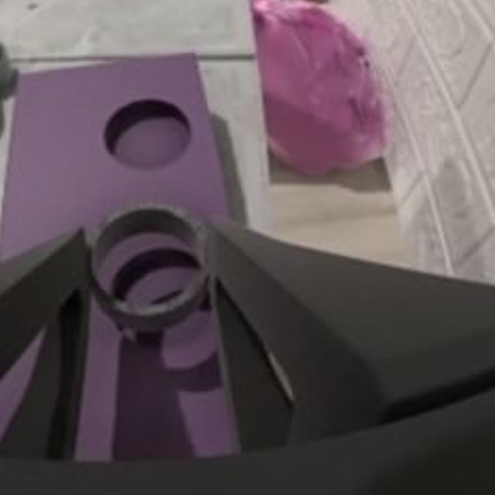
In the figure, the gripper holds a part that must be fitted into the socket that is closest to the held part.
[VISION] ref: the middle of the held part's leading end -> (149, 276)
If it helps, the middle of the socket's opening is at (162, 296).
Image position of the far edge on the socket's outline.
(155, 248)

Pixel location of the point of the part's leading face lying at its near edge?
(157, 330)

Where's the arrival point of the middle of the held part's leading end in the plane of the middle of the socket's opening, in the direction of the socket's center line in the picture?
(153, 296)

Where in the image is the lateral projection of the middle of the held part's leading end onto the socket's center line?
(160, 276)

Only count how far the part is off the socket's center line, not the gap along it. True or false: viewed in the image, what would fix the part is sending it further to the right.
True

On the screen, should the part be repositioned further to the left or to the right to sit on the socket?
It should be repositioned further to the right.

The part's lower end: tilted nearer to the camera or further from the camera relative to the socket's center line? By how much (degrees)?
Nearer, 4°

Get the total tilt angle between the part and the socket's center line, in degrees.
4°
